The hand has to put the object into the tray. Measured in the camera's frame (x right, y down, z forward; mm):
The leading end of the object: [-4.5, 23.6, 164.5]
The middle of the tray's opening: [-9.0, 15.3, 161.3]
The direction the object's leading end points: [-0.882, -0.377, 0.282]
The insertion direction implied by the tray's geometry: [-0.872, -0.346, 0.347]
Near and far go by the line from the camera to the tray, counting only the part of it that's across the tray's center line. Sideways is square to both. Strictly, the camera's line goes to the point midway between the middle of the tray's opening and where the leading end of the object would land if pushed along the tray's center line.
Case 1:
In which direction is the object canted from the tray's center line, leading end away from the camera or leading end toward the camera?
toward

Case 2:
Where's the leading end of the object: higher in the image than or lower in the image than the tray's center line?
lower

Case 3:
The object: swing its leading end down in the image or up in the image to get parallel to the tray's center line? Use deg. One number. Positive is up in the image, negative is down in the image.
-0.9

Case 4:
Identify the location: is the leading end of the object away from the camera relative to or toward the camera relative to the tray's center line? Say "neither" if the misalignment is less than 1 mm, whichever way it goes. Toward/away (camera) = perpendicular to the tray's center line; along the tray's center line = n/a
away
